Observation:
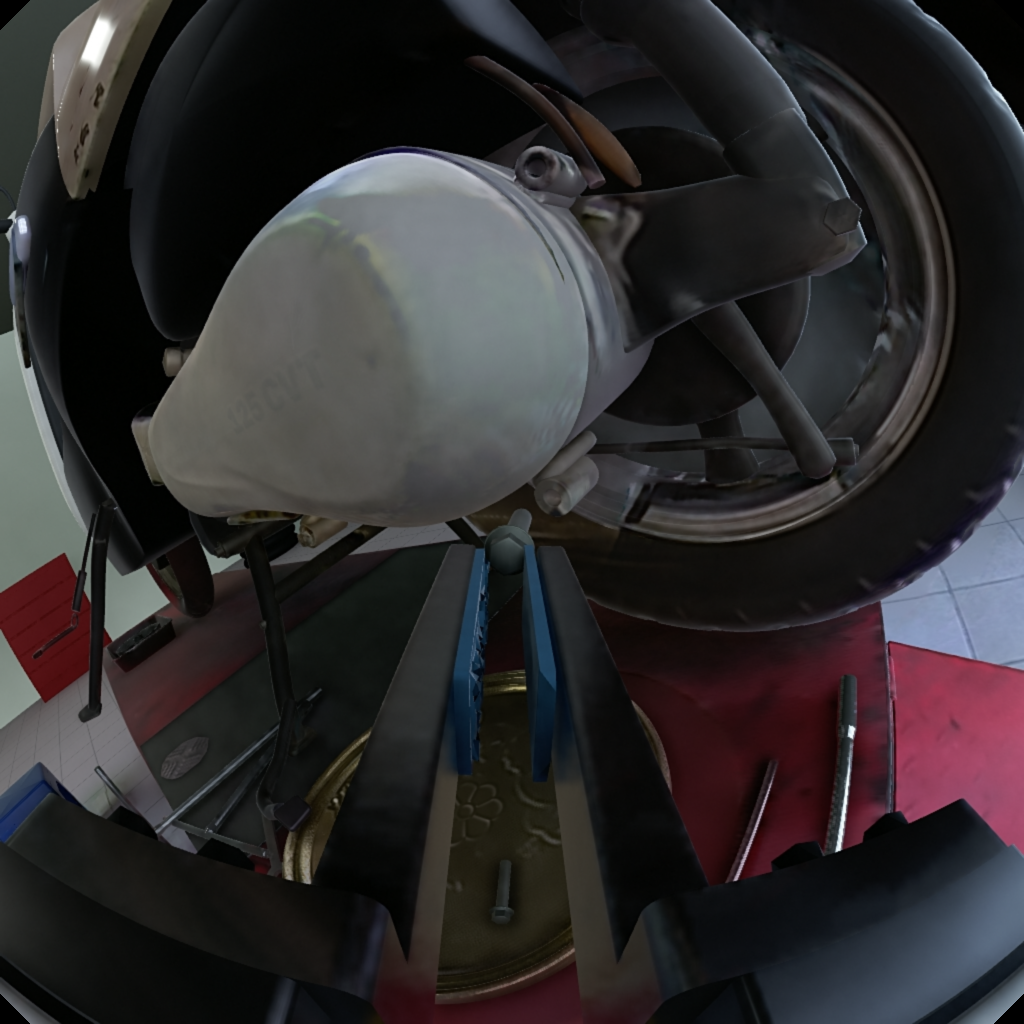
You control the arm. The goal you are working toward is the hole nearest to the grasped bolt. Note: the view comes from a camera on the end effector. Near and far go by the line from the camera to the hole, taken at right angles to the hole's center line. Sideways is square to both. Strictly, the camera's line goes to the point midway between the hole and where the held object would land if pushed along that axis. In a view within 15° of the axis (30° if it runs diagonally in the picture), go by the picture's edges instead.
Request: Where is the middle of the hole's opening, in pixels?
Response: (552, 498)
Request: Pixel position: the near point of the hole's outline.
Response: (557, 493)
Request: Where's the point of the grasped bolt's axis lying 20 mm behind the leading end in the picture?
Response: (515, 534)
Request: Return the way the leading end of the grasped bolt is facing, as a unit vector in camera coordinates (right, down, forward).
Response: [0.11, -0.21, 0.97]
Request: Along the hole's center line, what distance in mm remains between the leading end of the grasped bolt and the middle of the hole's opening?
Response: 28.6 mm
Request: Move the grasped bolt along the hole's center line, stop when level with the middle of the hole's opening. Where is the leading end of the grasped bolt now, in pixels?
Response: (562, 480)
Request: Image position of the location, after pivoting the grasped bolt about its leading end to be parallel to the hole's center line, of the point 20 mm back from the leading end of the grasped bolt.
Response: (485, 550)
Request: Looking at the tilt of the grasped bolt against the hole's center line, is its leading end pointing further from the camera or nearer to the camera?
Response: Further
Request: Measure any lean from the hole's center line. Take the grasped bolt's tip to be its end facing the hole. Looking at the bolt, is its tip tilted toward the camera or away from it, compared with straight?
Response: away
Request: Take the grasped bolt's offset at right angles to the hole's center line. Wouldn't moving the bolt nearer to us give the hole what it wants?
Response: No
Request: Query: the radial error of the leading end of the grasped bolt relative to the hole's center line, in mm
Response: 8.9
